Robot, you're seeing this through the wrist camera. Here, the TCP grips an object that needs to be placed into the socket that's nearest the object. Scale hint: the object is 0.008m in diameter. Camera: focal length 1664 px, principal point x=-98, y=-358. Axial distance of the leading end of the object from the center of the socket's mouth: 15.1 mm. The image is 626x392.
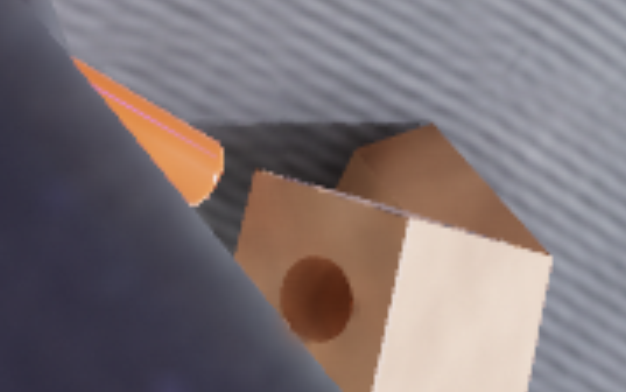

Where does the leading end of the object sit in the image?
x=202, y=173
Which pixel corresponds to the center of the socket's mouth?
x=316, y=298
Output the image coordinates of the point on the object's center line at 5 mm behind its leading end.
x=168, y=153
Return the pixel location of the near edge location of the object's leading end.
x=222, y=172
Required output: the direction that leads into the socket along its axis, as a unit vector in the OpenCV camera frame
[0.67, 0.35, 0.65]
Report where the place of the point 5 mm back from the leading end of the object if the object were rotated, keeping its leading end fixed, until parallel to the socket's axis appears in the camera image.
x=178, y=167
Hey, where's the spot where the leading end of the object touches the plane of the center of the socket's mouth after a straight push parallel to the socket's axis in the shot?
x=271, y=192
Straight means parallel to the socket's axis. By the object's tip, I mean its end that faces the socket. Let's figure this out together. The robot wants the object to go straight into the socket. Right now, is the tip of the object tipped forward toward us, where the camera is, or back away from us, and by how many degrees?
Forward toward us, 27 degrees.
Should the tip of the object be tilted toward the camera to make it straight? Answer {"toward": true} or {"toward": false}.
{"toward": false}
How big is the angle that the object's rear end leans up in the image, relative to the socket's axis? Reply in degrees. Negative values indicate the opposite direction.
15
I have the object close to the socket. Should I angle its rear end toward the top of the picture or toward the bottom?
Bottom
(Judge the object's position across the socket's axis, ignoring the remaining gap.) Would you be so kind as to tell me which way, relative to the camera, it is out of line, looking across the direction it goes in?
Away from the camera
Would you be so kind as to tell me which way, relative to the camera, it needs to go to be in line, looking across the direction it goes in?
Toward the camera
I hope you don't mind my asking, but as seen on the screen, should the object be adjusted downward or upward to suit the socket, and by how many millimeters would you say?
Downward, 11 mm
